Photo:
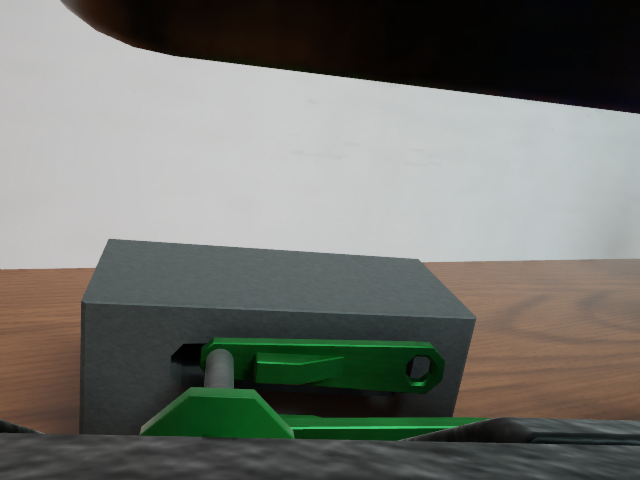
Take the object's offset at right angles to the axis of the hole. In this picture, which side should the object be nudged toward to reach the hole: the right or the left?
It should be nudged toward the left.
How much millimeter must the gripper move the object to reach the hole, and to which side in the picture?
8.0 mm to the left
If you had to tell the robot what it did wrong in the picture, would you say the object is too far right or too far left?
I'd say it's too far right.
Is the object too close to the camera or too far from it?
Too close
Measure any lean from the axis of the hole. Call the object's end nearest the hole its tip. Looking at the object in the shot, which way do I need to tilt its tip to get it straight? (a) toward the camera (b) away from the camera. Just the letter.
a
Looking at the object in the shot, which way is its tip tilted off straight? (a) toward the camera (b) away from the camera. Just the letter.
b
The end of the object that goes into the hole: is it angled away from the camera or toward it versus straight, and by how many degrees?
Away from the camera, 7°
